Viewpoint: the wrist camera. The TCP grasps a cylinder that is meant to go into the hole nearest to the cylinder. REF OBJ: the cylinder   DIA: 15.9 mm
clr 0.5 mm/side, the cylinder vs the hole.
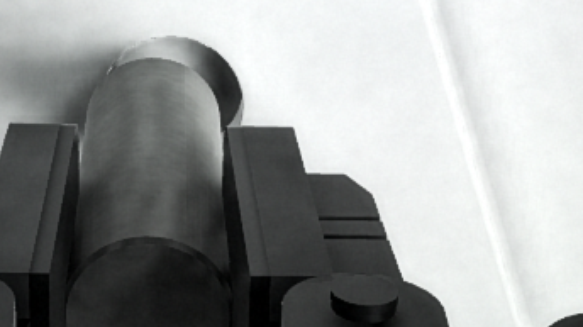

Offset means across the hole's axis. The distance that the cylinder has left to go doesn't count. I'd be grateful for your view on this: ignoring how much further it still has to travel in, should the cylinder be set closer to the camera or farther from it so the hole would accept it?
closer

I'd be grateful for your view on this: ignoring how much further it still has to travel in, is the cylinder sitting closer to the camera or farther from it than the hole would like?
farther

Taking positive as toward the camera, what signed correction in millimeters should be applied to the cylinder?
+1 mm

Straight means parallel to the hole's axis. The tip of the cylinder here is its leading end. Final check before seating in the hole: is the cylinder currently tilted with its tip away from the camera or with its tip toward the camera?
It is tilted with its tip 2° toward the camera.

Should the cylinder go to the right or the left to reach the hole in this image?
The right

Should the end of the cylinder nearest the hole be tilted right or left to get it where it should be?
right

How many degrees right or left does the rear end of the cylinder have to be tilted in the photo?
4° left.
